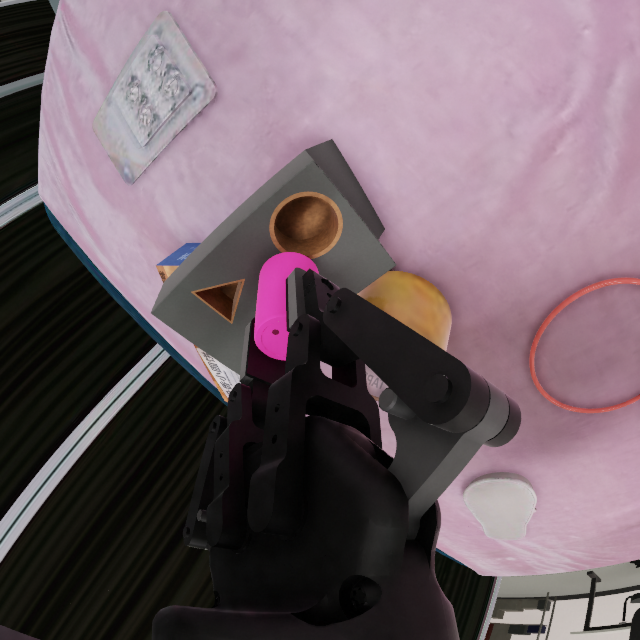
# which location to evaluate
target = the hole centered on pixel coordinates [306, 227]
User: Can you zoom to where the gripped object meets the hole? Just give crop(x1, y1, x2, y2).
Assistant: crop(180, 120, 400, 340)
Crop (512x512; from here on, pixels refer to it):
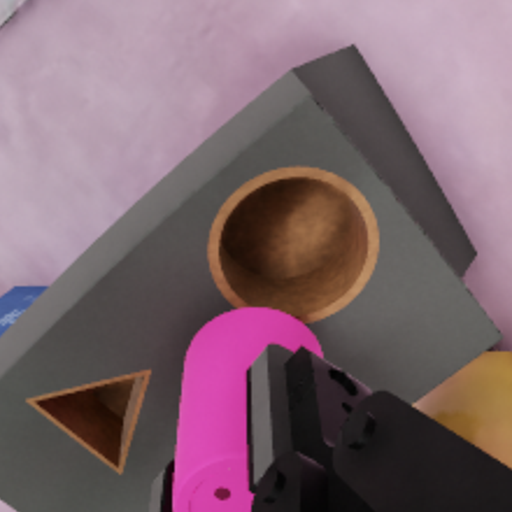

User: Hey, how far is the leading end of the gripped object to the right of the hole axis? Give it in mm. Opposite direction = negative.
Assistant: -14.6

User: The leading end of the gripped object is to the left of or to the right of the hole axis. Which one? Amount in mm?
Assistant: left, 14.6 mm

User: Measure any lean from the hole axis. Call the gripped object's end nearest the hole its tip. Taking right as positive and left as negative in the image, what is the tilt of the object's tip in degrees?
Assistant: 6°

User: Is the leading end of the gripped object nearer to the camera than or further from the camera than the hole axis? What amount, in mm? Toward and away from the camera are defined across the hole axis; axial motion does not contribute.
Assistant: further, 24.1 mm

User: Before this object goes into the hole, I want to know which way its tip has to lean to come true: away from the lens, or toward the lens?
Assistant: Away from the lens

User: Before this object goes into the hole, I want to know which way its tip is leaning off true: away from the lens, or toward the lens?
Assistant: Toward the lens

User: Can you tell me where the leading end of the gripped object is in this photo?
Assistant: [254, 368]

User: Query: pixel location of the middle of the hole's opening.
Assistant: [294, 249]

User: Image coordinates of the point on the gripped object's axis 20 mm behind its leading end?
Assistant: [253, 420]

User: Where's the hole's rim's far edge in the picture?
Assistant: [307, 314]

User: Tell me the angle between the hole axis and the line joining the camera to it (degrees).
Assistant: 22 degrees

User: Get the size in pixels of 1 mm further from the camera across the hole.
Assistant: 4.2

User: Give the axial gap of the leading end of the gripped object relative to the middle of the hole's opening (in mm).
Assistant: 5.7 mm

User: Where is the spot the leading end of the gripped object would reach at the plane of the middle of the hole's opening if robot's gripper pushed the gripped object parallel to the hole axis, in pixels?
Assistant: [252, 356]

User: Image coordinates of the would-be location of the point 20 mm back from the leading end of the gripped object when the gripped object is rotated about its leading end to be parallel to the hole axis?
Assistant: [261, 416]
